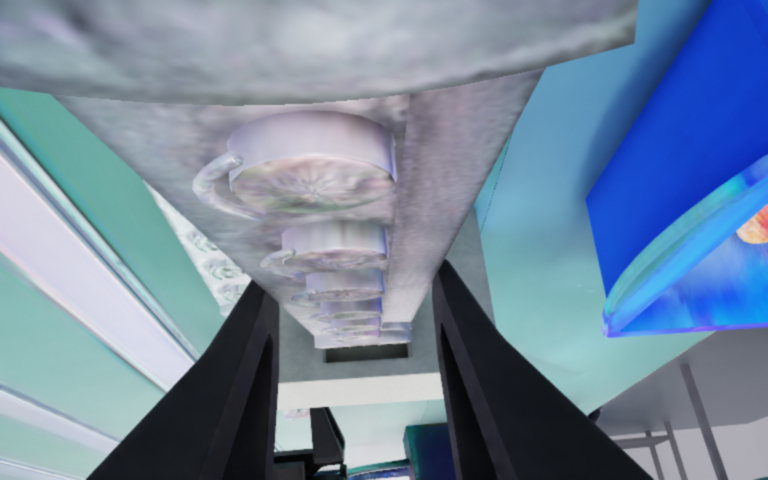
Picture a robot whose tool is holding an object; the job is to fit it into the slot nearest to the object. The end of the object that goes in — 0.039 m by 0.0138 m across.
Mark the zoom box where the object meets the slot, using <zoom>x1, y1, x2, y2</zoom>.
<zoom>170, 50, 540, 420</zoom>
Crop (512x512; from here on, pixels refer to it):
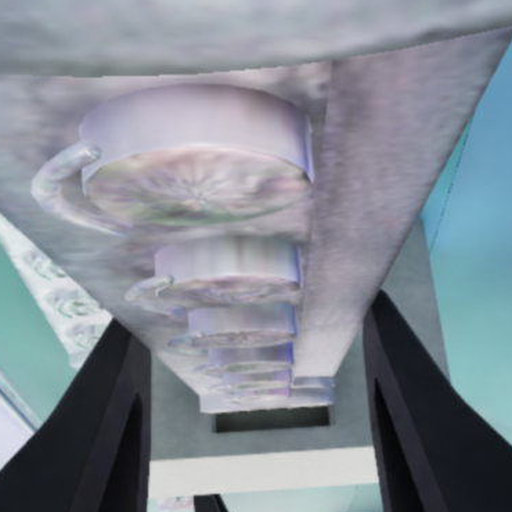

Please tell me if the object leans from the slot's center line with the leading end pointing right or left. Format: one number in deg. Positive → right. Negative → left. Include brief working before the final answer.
Leading end at (266, 386)
50 mm back along its center line: (262, 364)
If it were straight, that would be at (264, 315)
The difference has a component of 3.1 px left
At about 4.12 px/mm, that's 3.1 / 4.12 = 0.8 mm
Its back end leans asin(0.8 / 50) = 1° that way, so its leading end points right
Final answer: +1

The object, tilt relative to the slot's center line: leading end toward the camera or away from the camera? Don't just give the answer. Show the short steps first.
Leading end at (266, 386)
50 mm back along its center line: (262, 364)
If it were straight, that would be at (264, 315)
The difference has a component of 46.3 px toward the camera
At about 3.8 px/mm, that's 46.3 / 3.8 = 12.2 mm
Its back end leans asin(12.2 / 50) = 14° that way, so its leading end points away from the camera
Final answer: away

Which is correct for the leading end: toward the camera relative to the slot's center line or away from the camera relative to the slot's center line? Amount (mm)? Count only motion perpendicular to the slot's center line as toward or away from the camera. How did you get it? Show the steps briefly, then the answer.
Leading end at (266, 386), slot at (272, 407)
Gap along the axis ≈ 19.3 mm
Pushed straight in, it lands at (267, 407)
Its miss has a component of 0.6 px away from the camera
Scale that way ≈ 3.0 px/mm
Offset = 0.6 / 3.0 = 0.2 mm
Final answer: away, 0.2 mm
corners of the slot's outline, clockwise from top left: (210, 389), (332, 382), (336, 425), (211, 433)
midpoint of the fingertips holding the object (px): (255, 317)
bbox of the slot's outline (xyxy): [210, 382, 336, 433]
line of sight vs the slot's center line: 19 degrees
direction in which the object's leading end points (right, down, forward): [-0.01, 0.25, 0.97]
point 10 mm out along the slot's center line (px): (272, 397)
